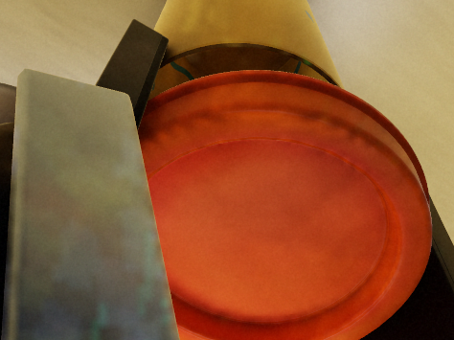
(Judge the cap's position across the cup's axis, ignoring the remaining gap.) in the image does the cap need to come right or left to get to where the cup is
left
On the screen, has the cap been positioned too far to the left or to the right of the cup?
It has been positioned too far to the right.
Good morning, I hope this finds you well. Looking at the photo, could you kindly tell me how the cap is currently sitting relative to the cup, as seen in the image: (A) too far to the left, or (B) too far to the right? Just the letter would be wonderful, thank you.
B
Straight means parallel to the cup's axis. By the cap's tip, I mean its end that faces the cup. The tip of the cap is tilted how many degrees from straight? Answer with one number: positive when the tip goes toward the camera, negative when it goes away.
-5°
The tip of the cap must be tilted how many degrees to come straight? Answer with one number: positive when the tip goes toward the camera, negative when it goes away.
+5°
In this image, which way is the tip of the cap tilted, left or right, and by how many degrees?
Right, 3 degrees
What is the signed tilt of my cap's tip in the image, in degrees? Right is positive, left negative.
3°
